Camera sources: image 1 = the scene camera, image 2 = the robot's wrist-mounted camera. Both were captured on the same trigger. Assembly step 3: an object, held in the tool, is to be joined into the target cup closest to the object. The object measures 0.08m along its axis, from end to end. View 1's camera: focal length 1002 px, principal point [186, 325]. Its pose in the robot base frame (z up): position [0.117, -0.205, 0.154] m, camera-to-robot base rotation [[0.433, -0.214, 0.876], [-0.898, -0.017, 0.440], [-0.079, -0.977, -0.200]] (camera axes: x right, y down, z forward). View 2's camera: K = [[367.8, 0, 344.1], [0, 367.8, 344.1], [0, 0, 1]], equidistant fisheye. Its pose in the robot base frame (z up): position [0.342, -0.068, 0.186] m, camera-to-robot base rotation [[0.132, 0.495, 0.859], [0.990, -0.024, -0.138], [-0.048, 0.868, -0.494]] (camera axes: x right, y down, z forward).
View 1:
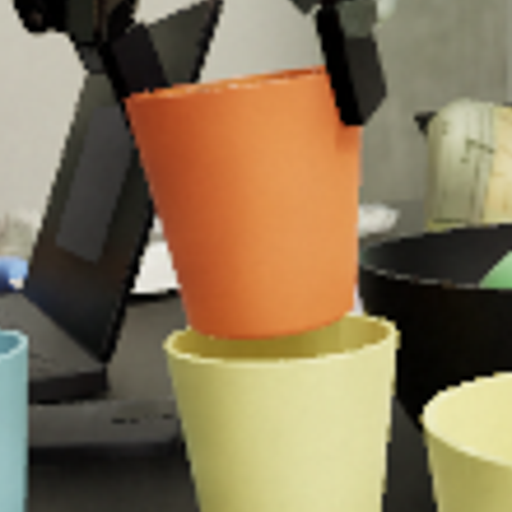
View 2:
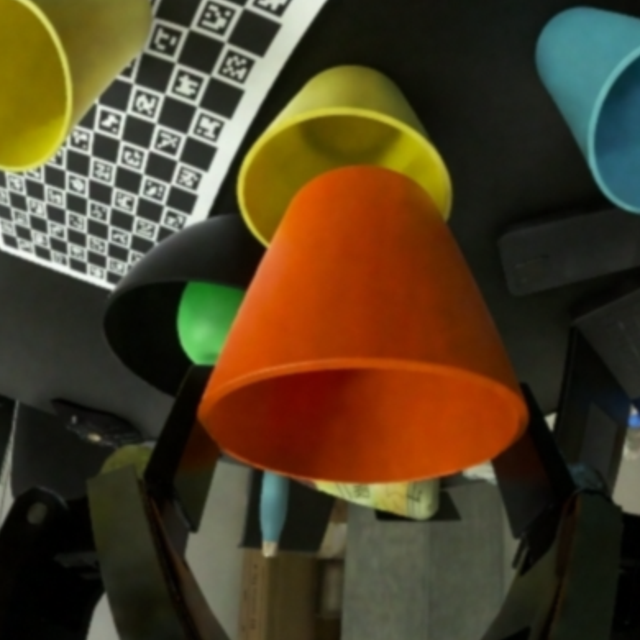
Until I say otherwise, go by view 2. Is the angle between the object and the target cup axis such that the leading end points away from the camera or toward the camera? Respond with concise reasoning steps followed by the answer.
Leading end at [363, 232]
50 mm back along its center line: [363, 343]
If it were straight, that would be at [359, 351]
The difference has a component of 7.8 px toward the camera
At about 1.72 px/mm, that's 7.8 / 1.72 = 4.5 mm
Its rear end leans asin(4.5 / 50) = 5° that way, so its leading end points away from the camera
Answer: away
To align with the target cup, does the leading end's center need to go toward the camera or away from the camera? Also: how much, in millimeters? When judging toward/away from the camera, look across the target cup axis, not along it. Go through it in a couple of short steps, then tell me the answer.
View 2: leading end at [363, 232], target cup at [343, 206]
View 1: leading end at [271, 316], target cup at [279, 334]
Let g be the gap along the axis, d the offset away from view 2's camera, and s the offset to the right in view 2
s ≈ 7.6 mm
In view 2 it looks 9.1 mm out along the axis: 0.63 g + 0.78 d - 0.03 s = 9.1
In view 1 it looks 6.6 mm out along the axis: 0.98 g + 0.19 d + 0.11 s = 6.6
Solving: g = 4.2 mm, d = 8.5 mm
Answer: toward, 8.5 mm
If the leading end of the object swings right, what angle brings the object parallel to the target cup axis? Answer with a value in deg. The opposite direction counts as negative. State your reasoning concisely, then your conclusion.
Leading end at [363, 232]
50 mm back along its center line: [363, 343]
If it were straight, that would be at [359, 351]
The difference has a component of 2.7 px right
At about 3.52 px/mm, that's 2.7 / 3.52 = 0.8 mm
Its rear end leans asin(0.8 / 50) = 1° that way, so its leading end points left
Answer: 1
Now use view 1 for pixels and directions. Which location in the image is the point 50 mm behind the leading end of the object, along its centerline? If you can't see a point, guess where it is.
[253, 172]
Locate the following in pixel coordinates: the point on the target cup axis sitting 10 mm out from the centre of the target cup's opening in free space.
[277, 305]
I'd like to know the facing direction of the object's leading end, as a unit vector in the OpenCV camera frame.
[0.14, 0.95, 0.26]
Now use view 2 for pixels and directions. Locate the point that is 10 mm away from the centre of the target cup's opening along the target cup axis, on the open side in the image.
[342, 224]
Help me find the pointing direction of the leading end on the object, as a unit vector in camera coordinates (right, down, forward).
[0.03, -0.82, 0.57]
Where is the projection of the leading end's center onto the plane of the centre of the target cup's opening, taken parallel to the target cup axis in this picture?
[363, 224]
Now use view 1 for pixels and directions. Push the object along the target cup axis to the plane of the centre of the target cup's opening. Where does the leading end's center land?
[272, 328]
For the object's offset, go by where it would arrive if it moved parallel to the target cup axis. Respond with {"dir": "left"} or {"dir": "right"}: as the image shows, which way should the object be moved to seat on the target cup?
{"dir": "right"}
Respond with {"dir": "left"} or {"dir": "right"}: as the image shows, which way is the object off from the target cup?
{"dir": "left"}
